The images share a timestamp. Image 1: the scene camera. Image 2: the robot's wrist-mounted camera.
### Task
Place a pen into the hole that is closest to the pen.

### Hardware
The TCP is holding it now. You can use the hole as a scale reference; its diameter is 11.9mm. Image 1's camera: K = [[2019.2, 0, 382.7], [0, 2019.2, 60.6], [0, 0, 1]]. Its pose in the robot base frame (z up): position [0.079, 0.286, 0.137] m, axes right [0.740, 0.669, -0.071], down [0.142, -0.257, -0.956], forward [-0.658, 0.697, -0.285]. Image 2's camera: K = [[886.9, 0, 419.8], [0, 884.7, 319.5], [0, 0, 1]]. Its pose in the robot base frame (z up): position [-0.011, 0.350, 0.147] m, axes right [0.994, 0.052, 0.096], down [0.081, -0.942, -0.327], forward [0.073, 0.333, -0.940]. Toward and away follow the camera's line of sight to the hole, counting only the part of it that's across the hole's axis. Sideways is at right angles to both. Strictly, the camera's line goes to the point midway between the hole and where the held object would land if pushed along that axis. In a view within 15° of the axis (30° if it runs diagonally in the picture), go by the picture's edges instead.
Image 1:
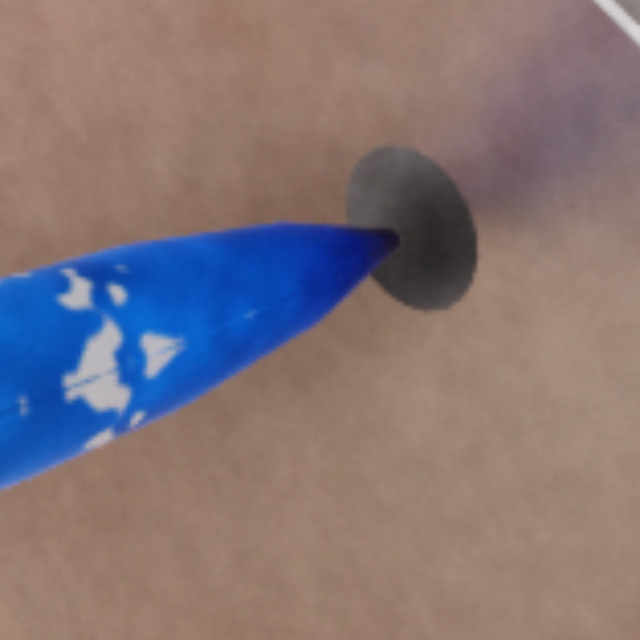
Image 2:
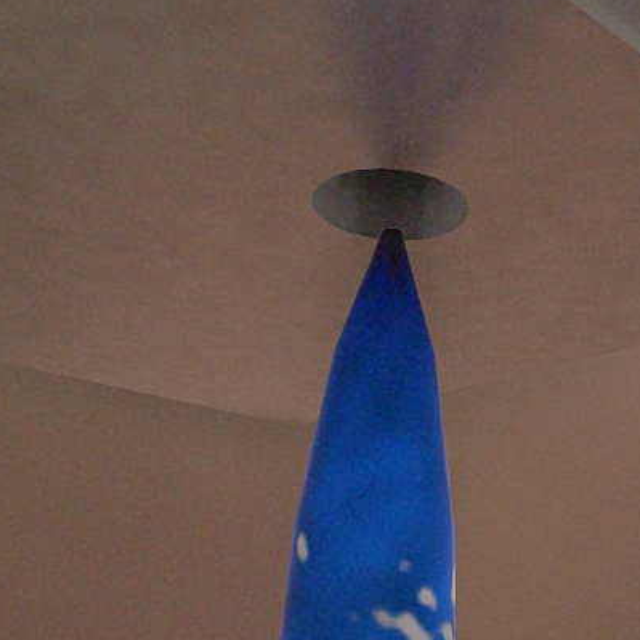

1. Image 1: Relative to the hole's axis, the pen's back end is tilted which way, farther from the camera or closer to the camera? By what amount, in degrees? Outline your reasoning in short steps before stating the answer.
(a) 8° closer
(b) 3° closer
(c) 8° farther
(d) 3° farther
If it were straight, the pen would be seen about 48° from end-on
It's seen about 45° from end-on
Its back end leans 48 - 45 = 3° closer to the camera, so its leading end points farther from the camera
=> b
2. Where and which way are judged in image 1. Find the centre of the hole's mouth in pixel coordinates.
(410, 228)
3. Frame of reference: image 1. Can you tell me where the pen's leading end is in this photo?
(392, 238)
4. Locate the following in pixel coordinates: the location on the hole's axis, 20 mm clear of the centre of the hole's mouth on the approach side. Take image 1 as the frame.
(195, 331)
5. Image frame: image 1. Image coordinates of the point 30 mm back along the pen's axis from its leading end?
(40, 365)
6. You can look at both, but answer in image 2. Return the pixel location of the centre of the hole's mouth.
(390, 207)
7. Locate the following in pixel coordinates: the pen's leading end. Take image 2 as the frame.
(391, 232)
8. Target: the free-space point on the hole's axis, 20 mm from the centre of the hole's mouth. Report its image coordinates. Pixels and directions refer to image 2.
(371, 469)
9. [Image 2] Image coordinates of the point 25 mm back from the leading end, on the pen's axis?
(370, 573)
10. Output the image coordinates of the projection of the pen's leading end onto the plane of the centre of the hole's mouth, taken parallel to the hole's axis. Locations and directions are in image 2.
(393, 207)
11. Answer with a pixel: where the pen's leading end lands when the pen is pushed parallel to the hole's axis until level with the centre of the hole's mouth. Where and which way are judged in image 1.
(412, 229)
